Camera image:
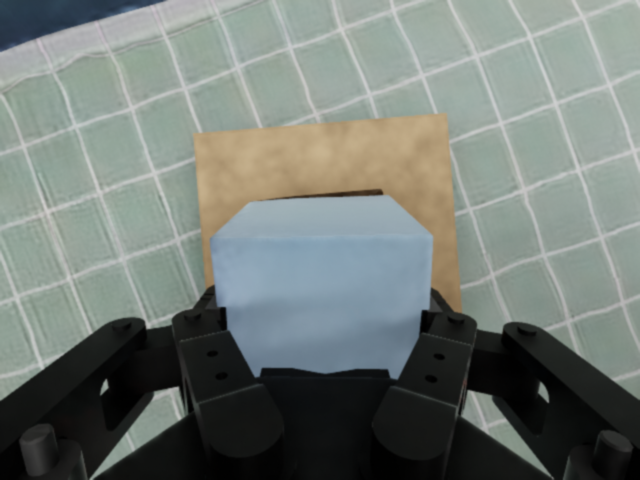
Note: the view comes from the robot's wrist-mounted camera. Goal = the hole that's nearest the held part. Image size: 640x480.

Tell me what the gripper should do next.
Tilt the held part's rear end 15.1° toward the top of the picture, pivoting on its leading end. Twist it 2.8° anticlockwise, as seen from its rear end. Then guide it straight in.
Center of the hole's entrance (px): (321, 264)
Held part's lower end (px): (321, 266)
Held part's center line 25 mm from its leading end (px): (321, 285)
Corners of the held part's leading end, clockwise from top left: (248, 199), (389, 194), (386, 326), (259, 330)
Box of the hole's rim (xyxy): [248, 188, 393, 338]
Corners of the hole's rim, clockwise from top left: (248, 199), (382, 188), (393, 327), (259, 338)
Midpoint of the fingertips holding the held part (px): (322, 295)
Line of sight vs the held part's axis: 19.7°
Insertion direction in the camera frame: [0.01, -0.01, 1.00]
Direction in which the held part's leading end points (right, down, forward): [0.00, -0.27, 0.96]
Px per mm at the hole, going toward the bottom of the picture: 1.8
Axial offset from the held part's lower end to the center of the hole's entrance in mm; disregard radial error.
Unclear when looking along the axis: probably 5 to 26 mm. A look from the side would settle it.
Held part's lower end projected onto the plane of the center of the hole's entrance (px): (321, 264)
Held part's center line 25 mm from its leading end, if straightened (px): (321, 270)
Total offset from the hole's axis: 0.3 mm
